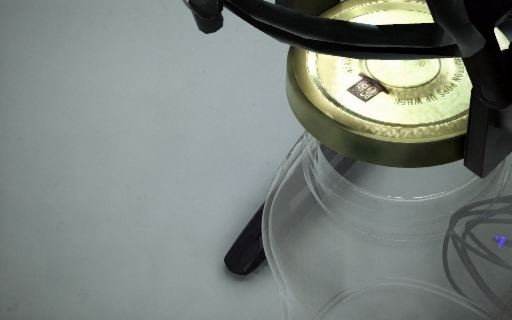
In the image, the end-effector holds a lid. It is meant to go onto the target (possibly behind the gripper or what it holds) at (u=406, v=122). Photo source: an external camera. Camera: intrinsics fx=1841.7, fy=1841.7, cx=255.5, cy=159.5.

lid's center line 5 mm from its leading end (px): [402, 75]
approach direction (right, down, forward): [0.06, 0.60, 0.80]
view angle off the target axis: 38 degrees
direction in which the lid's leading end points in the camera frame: [-0.01, 0.72, 0.69]
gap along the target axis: 10 mm
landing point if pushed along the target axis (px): [401, 109]
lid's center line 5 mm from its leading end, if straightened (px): [401, 77]

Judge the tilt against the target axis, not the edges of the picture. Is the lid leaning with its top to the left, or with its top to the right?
Top to the right

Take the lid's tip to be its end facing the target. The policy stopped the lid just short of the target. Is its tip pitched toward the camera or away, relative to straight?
Its tip is pitched toward the camera.

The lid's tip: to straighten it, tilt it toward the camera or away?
Away, by 9°.

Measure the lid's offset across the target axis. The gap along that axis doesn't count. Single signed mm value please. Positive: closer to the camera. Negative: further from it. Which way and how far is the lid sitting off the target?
-4

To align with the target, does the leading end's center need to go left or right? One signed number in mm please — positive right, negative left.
2

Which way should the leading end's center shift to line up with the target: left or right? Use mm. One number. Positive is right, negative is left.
2
